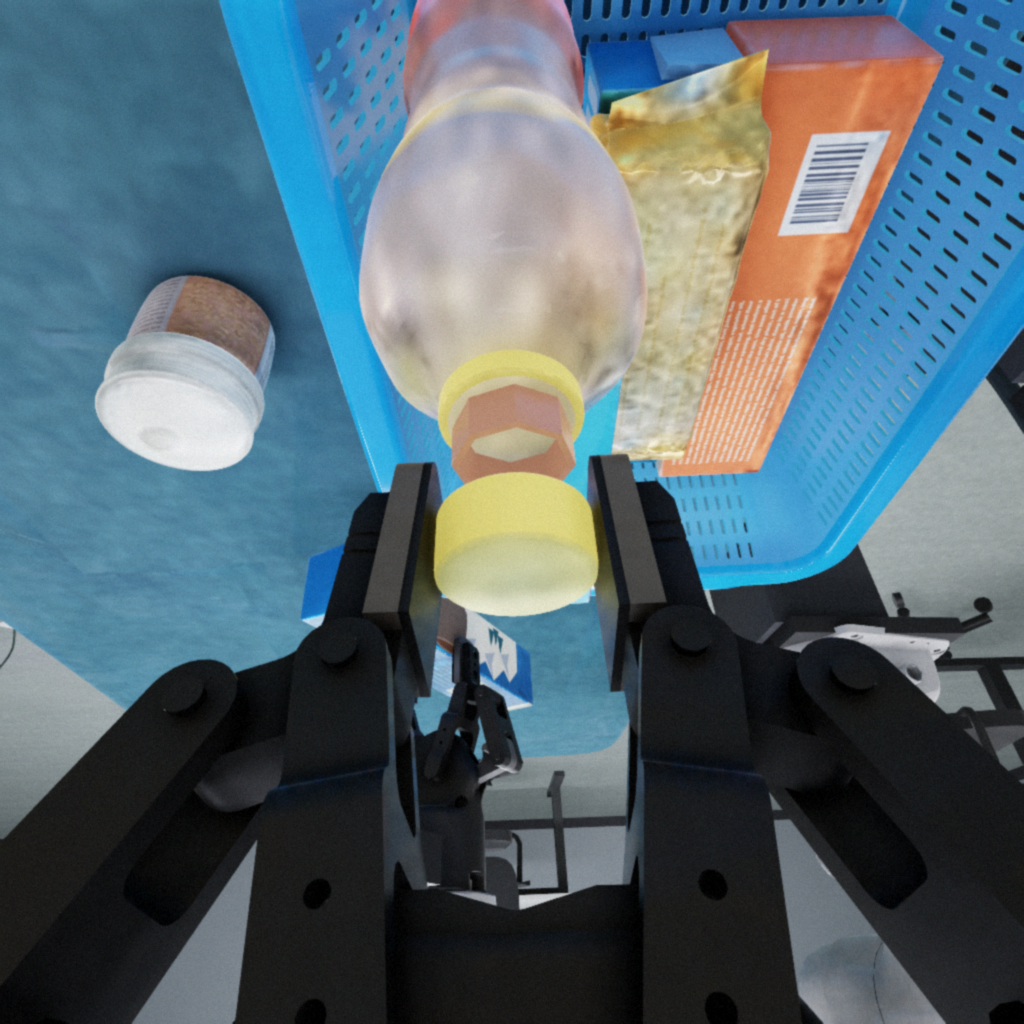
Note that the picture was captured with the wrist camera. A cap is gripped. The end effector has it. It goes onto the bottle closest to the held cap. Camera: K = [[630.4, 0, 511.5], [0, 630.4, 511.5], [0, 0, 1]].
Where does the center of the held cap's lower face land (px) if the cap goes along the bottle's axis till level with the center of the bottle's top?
[512, 477]
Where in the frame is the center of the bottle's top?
[513, 465]
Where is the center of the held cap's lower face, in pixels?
[514, 518]
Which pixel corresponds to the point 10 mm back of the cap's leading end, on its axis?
[516, 563]
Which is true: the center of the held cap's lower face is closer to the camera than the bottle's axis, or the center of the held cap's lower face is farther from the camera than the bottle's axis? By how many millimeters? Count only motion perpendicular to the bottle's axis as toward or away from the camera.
Farther, 3.6 mm
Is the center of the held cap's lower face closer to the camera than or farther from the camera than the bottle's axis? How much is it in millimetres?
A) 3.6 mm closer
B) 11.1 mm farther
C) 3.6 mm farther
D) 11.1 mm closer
C
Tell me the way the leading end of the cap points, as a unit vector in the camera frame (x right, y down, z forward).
[-0.04, -0.81, 0.59]
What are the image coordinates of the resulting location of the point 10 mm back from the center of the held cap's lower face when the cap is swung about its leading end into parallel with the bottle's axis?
[516, 563]
